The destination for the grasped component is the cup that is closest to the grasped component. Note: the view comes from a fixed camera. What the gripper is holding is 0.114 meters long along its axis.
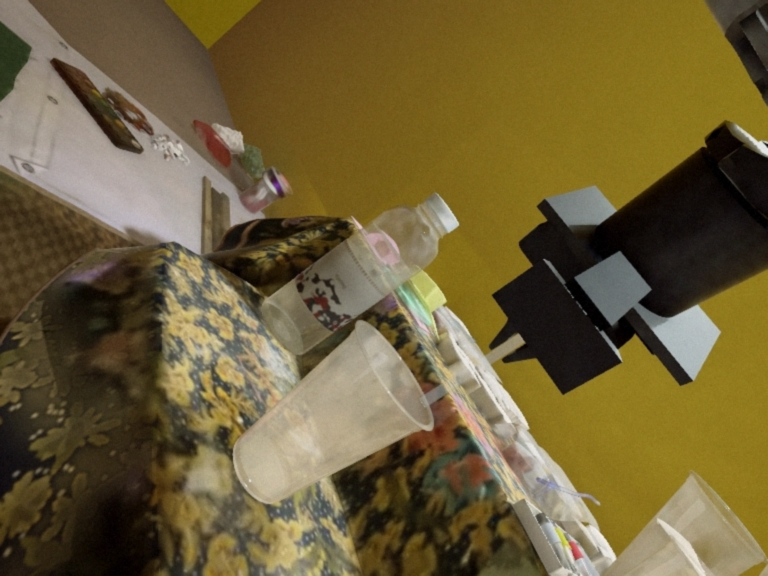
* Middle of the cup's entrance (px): (396, 372)
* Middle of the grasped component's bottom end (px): (421, 403)
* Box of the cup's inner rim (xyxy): [360, 324, 431, 424]
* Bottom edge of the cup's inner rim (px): (430, 423)
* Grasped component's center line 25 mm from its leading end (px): (453, 382)
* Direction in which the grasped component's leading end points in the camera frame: [-0.84, 0.47, -0.26]
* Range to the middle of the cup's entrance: 28.3 cm
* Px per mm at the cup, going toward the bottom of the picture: 1.6
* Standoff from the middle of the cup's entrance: 2.5 mm
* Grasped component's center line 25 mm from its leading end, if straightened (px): (454, 381)
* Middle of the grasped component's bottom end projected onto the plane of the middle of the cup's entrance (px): (418, 405)
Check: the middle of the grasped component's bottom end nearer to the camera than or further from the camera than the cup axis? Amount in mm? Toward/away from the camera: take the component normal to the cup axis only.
Unclear from this view: probably between 4.0 mm nearer and 8.0 mm further. I'd look again from closer, or from another side.
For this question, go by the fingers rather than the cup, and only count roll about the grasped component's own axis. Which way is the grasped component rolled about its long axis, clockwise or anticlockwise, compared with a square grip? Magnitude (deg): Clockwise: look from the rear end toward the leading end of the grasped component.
Hard to tell from this view: somewhere between 16° clockwise and 25° anticlockwise. I'd look again from closer, or from another side.
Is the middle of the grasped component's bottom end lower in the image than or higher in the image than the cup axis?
Lower
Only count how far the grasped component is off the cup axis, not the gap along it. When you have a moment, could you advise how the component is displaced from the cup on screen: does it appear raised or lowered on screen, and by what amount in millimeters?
Lowered, 24.9 mm
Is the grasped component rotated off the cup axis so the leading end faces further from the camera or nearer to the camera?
Nearer
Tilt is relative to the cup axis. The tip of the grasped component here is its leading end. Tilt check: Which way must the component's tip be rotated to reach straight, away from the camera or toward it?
The tip must be rotated 24° away from the camera.
